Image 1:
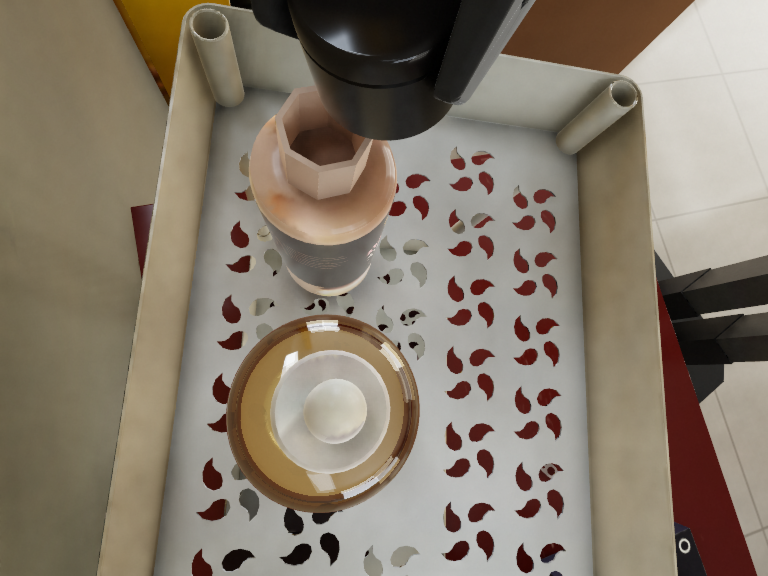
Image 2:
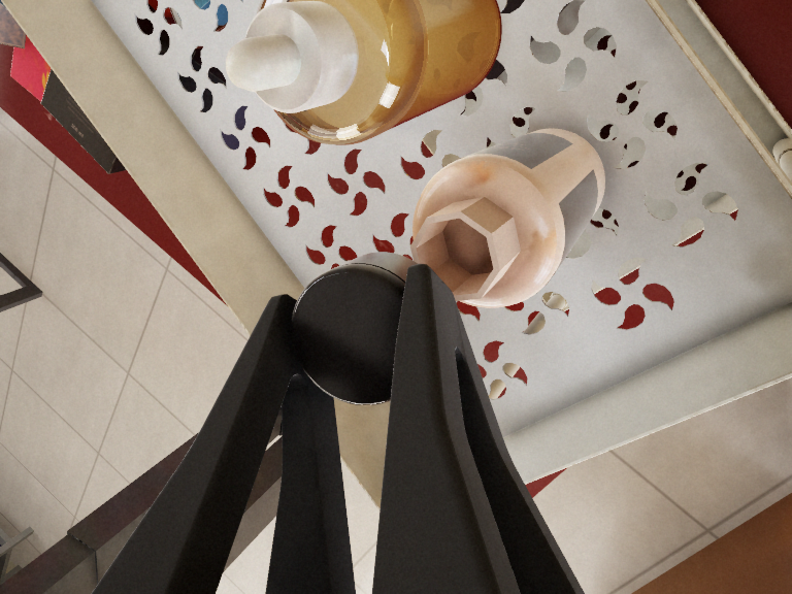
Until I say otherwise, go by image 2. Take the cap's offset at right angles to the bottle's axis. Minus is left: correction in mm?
7.5 mm
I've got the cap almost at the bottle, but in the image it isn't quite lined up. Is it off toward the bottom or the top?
bottom
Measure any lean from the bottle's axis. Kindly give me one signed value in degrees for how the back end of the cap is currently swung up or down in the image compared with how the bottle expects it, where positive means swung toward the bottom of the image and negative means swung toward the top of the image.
-8°
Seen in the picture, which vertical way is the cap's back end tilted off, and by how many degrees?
Up, 8°
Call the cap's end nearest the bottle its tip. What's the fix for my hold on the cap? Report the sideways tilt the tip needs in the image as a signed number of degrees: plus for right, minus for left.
8°
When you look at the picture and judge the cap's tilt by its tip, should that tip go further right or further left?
The tip should go further right.
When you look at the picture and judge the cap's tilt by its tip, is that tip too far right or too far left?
The tip is too far left.
